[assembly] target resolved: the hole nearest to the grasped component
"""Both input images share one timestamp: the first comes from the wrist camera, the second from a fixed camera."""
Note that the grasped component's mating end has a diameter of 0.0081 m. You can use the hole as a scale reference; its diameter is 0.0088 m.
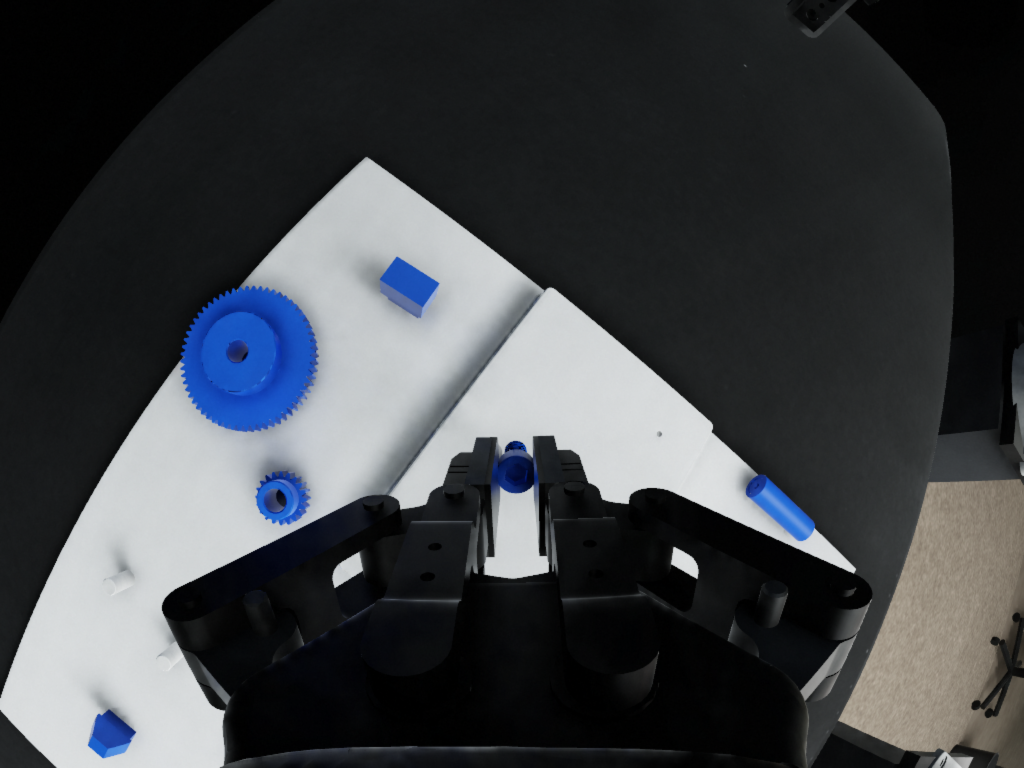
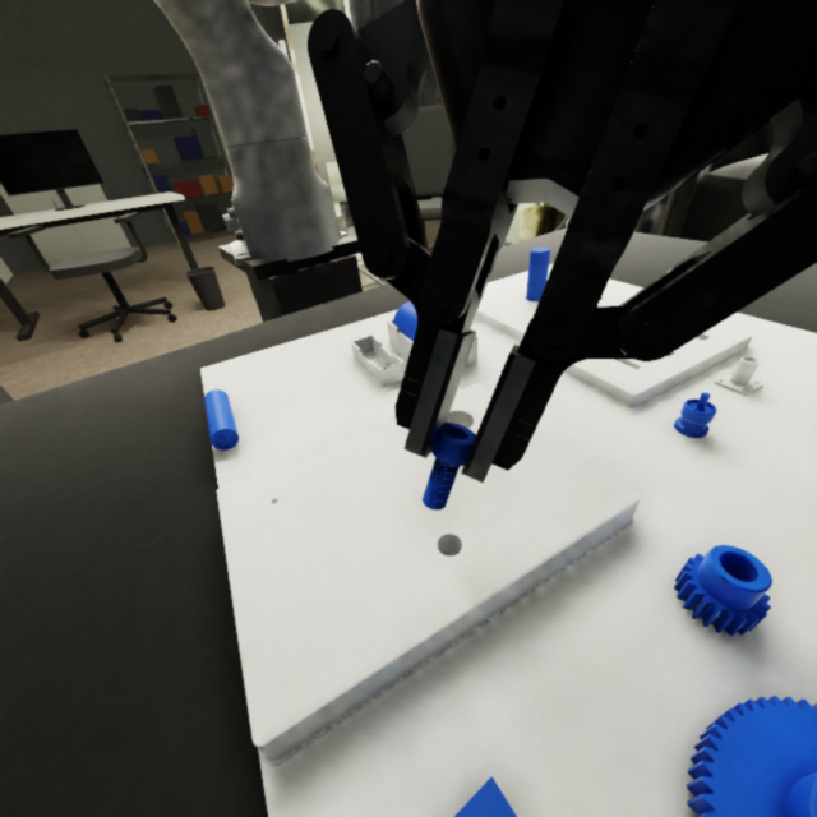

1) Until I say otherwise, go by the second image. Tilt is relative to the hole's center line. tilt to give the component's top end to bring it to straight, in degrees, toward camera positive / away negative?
+10°
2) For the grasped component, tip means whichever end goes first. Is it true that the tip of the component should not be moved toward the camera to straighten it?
Yes
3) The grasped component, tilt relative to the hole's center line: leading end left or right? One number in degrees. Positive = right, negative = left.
-18
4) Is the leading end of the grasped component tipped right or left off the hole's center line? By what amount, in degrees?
Left, 18 deg
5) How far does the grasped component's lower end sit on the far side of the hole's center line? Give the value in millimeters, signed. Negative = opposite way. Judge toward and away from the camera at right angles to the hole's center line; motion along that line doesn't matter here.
2
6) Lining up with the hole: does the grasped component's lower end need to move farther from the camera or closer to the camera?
Closer
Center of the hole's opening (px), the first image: (491, 452)
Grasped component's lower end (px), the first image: (515, 451)
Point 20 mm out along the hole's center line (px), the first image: (501, 452)
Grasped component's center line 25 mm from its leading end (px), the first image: (516, 472)
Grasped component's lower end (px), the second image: (433, 502)
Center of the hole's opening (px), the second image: (449, 544)
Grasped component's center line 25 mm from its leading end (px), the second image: (454, 441)
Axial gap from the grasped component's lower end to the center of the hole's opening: 22 mm
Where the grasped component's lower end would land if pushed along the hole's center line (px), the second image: (437, 541)
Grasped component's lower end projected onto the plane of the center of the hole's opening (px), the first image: (502, 451)
